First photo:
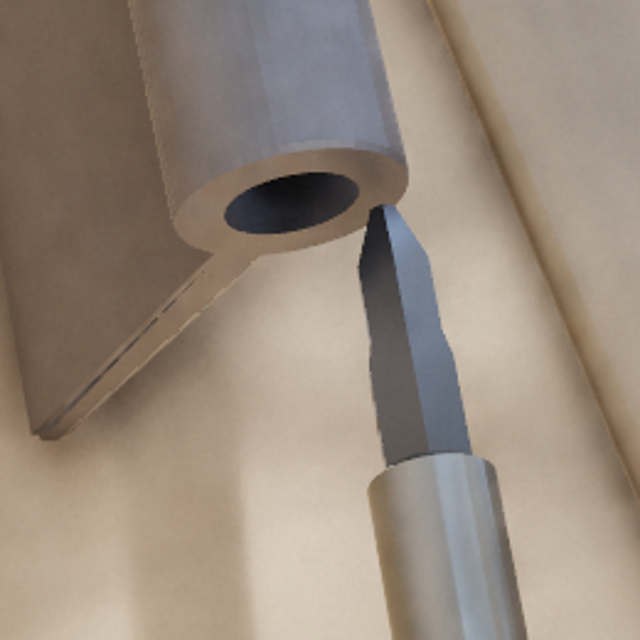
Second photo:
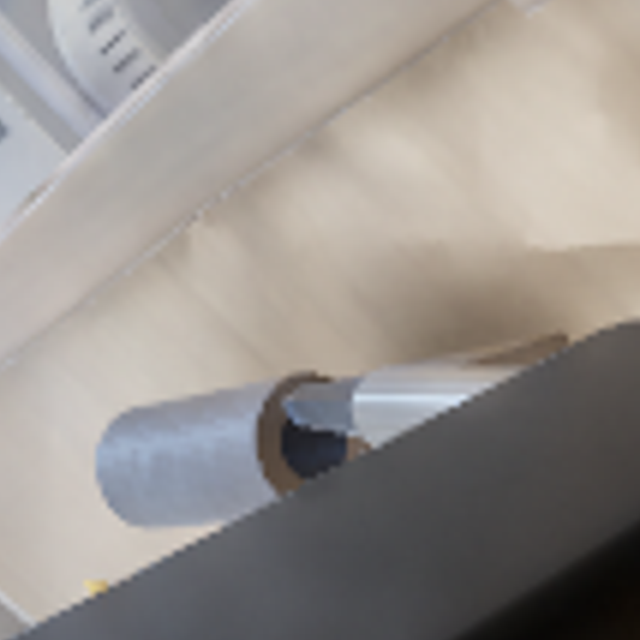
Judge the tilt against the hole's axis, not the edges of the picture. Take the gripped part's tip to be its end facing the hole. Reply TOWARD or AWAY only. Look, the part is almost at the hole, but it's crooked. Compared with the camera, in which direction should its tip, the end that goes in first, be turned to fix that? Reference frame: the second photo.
TOWARD

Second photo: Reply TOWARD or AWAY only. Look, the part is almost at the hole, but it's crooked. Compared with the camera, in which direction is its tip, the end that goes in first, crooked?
AWAY

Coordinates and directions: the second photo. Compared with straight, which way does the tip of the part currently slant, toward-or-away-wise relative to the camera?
Away from the camera

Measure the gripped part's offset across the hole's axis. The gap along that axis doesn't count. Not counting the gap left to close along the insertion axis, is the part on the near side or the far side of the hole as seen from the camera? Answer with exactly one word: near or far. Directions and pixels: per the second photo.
near

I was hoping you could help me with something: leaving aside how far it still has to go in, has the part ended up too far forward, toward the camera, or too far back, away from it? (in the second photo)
forward

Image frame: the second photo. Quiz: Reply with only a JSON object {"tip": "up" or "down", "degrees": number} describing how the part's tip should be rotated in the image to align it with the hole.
{"tip": "down", "degrees": 6}

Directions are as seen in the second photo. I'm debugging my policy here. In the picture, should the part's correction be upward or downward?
Downward

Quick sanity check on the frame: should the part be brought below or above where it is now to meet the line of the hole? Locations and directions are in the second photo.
Below
